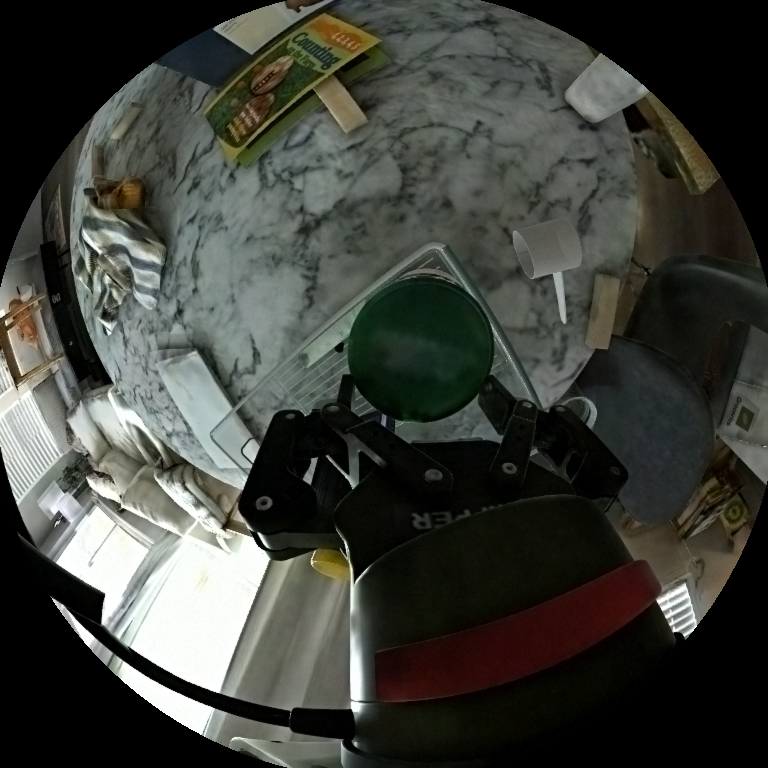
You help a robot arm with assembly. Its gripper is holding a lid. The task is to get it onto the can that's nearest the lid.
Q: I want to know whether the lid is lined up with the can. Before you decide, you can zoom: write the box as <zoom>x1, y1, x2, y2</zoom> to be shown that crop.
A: <zoom>330, 230, 560, 460</zoom>
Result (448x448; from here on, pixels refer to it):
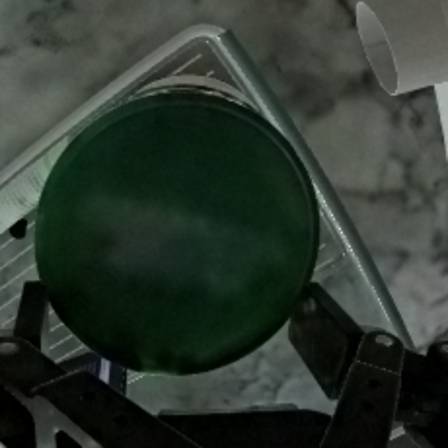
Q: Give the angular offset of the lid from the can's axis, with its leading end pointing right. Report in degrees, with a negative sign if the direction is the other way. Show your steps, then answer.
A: Leading end at (180, 239)
10 mm back along its center line: (186, 248)
If it were straight, that would be at (178, 252)
The difference has a component of 7.5 px right
At about 3.53 px/mm, that's 7.5 / 3.53 = 2.1 mm
Its back end leans asin(2.1 / 10) = 12° that way, so its leading end points left
So: -12
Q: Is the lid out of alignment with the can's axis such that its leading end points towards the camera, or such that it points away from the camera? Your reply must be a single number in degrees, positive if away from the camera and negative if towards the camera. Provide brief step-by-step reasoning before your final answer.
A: Leading end at (180, 239)
10 mm back along its center line: (186, 248)
If it were straight, that would be at (178, 252)
The difference has a component of 4.6 px towards the camera
At about 3.23 px/mm, that's 4.6 / 3.23 = 1.4 mm
Its back end leans asin(1.4 / 10) = 8° that way, so its leading end points away from the camera
So: 8
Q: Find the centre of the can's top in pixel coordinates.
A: (184, 197)
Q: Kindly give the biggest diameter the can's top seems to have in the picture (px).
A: 225
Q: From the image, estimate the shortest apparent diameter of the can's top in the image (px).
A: 212
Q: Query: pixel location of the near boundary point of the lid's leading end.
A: (191, 92)
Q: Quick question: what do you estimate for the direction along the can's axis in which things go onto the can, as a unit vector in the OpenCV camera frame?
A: [0.17, -0.48, 0.86]
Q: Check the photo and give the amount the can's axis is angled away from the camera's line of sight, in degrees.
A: 18
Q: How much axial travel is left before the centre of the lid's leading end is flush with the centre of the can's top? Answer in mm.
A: 45.4 mm
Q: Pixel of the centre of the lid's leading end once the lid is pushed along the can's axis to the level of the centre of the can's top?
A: (185, 193)
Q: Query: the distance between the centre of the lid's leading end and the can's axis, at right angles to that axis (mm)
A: 1.7
